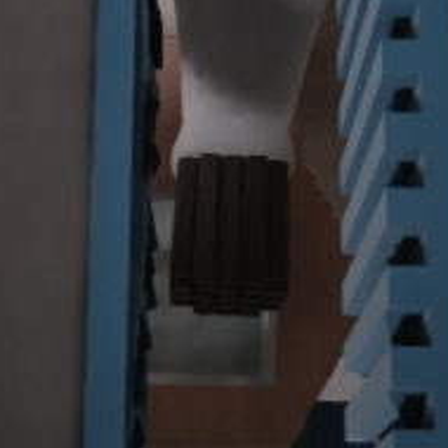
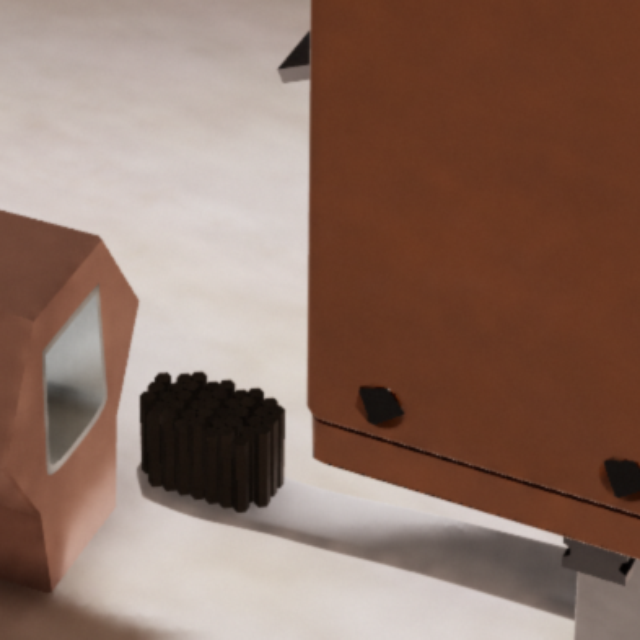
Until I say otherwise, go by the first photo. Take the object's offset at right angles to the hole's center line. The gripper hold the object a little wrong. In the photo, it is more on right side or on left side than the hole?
Right side
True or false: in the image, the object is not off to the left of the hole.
True
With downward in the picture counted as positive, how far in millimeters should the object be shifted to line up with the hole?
+2.3 mm
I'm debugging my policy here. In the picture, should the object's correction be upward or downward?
Downward
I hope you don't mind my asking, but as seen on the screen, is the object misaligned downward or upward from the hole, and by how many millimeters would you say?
Upward, 2.3 mm
